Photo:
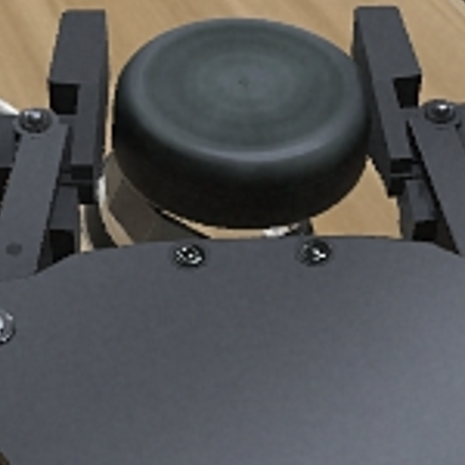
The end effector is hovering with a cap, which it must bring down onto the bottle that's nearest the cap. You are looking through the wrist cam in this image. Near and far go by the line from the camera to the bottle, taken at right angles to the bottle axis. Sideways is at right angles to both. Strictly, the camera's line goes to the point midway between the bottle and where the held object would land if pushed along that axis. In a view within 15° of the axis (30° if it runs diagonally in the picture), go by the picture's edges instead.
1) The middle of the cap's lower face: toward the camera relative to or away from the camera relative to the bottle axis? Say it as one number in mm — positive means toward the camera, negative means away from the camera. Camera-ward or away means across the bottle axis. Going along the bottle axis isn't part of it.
1.8

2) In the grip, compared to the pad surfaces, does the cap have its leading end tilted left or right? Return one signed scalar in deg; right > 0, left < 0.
-1

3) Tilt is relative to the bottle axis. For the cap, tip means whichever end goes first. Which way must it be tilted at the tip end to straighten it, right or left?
left
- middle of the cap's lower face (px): (240, 142)
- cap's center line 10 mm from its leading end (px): (244, 96)
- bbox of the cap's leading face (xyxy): [111, 66, 368, 231]
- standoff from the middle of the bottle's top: 8.7 mm
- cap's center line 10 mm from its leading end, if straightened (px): (264, 99)
